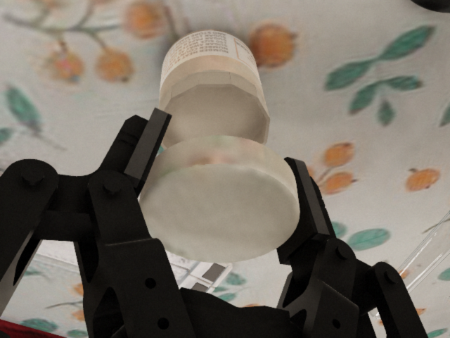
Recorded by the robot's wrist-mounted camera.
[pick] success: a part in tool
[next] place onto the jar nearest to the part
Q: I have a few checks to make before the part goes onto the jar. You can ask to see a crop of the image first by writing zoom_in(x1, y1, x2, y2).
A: zoom_in(90, 0, 360, 270)
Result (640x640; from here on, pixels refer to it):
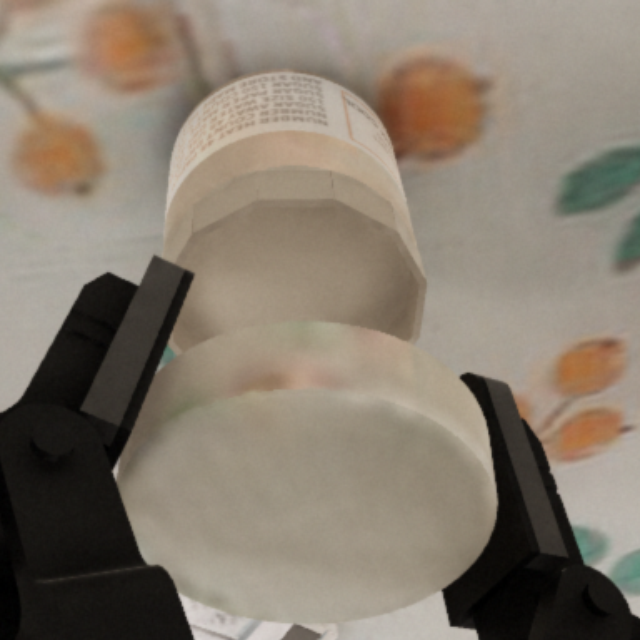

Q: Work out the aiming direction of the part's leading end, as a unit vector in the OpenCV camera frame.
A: [0.00, -0.71, 0.70]

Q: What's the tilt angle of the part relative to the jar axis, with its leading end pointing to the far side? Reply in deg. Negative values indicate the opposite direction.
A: -1

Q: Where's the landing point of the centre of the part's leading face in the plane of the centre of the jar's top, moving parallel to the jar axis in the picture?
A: (295, 310)

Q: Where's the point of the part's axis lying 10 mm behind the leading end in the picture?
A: (306, 510)

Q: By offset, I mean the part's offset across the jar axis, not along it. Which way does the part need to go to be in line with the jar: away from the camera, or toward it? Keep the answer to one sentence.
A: It needs to go away from the camera.

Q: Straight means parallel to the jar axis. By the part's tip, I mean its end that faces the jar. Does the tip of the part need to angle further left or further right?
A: Further left

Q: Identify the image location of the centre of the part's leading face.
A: (307, 458)

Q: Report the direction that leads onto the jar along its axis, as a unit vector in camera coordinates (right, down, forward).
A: [-0.07, -0.69, 0.72]

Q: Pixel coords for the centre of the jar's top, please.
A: (294, 313)

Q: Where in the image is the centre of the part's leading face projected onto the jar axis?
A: (305, 461)

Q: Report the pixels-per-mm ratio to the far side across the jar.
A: 4.3

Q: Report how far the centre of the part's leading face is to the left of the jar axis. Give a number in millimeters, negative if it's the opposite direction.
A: -0.2

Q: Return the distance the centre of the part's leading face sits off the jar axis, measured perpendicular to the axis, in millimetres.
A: 0.7 mm
